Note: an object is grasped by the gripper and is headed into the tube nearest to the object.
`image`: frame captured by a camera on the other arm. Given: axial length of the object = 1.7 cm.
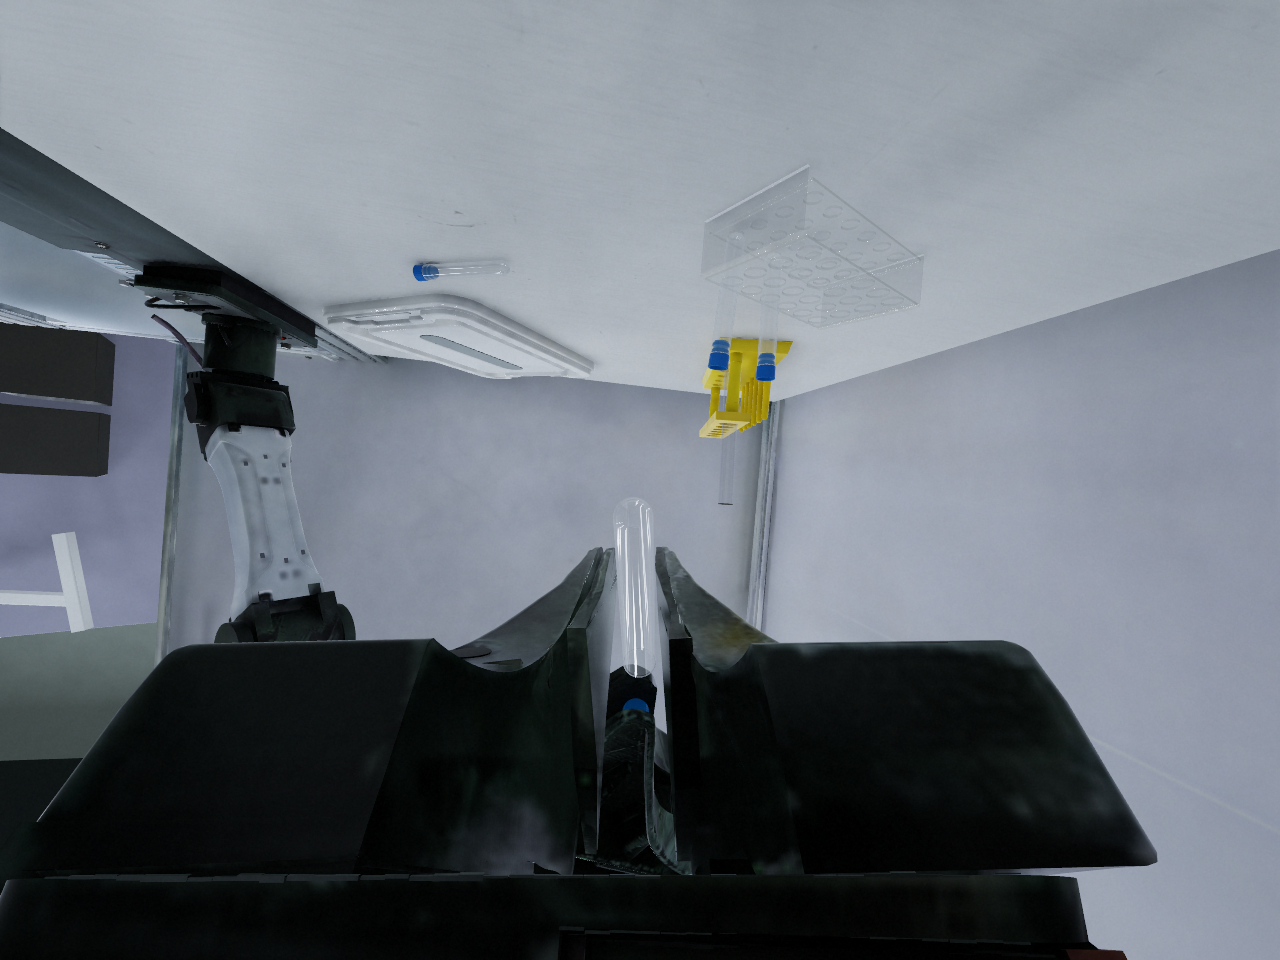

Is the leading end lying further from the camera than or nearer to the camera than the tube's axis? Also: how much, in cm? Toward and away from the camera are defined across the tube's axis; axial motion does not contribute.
0.0 cm

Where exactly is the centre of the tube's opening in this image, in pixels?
(639, 662)

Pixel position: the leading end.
(635, 709)

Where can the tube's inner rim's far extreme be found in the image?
(638, 648)

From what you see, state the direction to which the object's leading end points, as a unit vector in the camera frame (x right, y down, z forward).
[-0.02, -0.81, -0.59]

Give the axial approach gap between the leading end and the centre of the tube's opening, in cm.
3.3

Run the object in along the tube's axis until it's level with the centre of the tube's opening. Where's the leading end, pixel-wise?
(632, 663)
